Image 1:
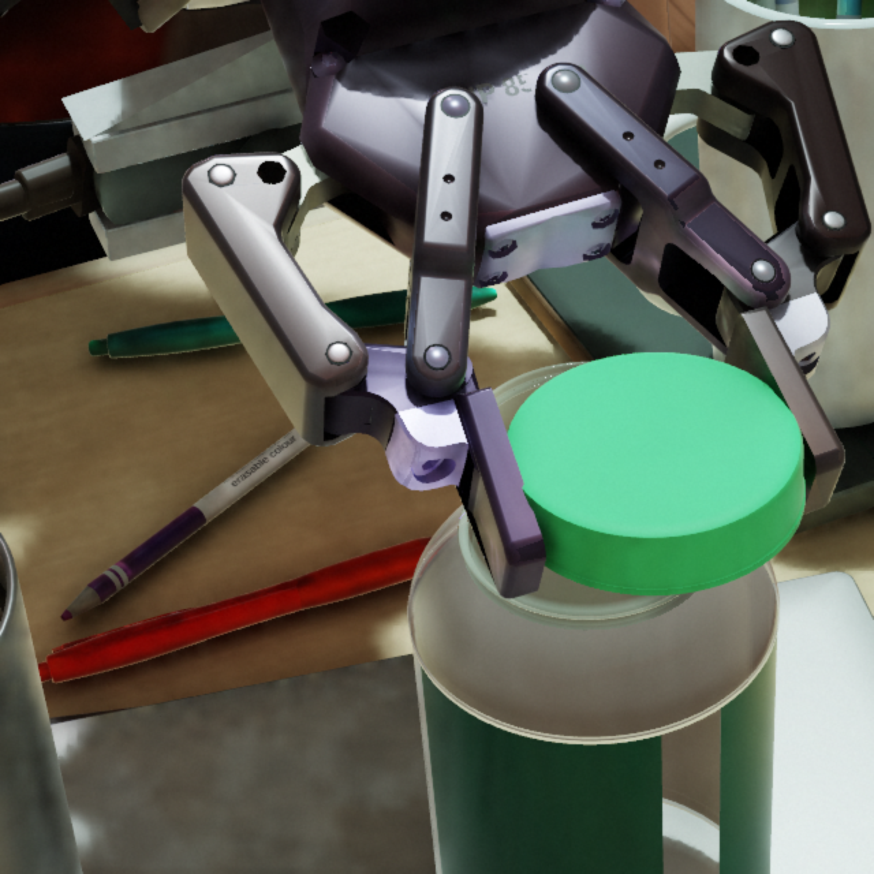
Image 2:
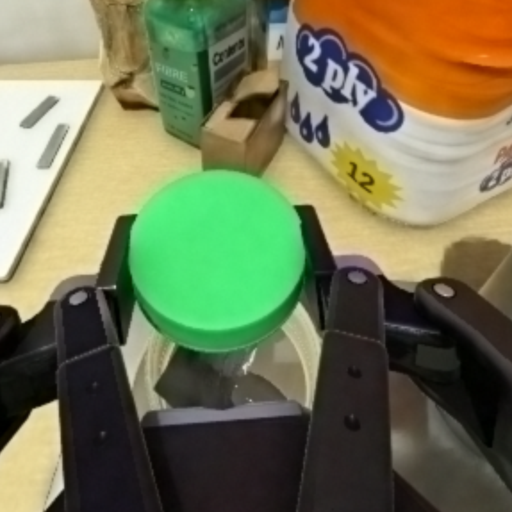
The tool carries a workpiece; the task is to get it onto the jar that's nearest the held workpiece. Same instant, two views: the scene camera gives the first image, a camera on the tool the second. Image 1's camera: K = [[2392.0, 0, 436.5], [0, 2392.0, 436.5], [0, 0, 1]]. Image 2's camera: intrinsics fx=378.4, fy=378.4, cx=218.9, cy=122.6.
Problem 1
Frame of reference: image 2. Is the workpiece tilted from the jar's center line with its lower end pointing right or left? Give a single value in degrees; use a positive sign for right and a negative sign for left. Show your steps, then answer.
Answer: Lower end at (217, 257)
10 mm back along its center line: (216, 241)
If it were straight, that would be at (216, 241)
The difference has a component of 0.0 px right
At about 3.04 px/mm, that's 0.0 / 3.04 = 0.0 mm
Its rear end leans asin(0.0 / 10) = 0° that way
So: 0
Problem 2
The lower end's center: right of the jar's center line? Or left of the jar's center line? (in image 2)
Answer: left
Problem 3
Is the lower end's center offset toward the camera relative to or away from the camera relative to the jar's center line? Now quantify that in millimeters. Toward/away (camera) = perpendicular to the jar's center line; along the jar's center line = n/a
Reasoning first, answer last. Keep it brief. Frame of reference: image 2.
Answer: Image 2: lower end at (217, 257), jar at (234, 349)
Image 1: lower end at (653, 493), jar at (586, 436)
Let g be the gap along the axis, d the offset away from image 2's camera, and s the offset to the right in image 2
s ≈ -3.7 mm
In image 2 it looks 27.2 mm out along the axis: 0.32 g + 0.95 d + 0.04 s = 27.2
In image 1 it looks -11.6 mm out along the axis: 0.77 g - 0.6 d - 0.22 s = -11.6
Solving: g = 5.0 mm, d = 27.1 mm
So: away, 27.1 mm
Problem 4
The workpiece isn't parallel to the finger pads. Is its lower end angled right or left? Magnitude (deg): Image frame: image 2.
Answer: 0 degrees
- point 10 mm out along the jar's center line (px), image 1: (584, 399)
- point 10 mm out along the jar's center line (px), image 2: (233, 336)
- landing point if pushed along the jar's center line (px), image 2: (218, 265)
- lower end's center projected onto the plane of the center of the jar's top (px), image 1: (653, 512)
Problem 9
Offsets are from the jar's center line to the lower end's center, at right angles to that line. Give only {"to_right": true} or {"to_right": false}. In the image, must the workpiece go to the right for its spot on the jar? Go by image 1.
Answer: {"to_right": false}
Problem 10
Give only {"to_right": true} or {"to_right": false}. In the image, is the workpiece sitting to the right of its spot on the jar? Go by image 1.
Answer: {"to_right": true}
